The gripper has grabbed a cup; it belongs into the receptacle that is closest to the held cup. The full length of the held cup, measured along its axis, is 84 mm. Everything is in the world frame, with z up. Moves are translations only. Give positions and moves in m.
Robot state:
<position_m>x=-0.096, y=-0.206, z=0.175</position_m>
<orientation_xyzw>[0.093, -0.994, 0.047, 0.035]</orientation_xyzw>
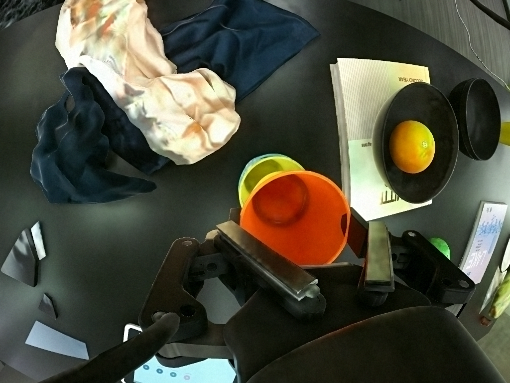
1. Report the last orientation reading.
[0.093, -0.994, 0.047, 0.035]
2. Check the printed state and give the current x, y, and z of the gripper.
x=-0.096, y=-0.206, z=0.175
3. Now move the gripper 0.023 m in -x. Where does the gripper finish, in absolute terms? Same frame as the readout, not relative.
x=-0.119, y=-0.206, z=0.175
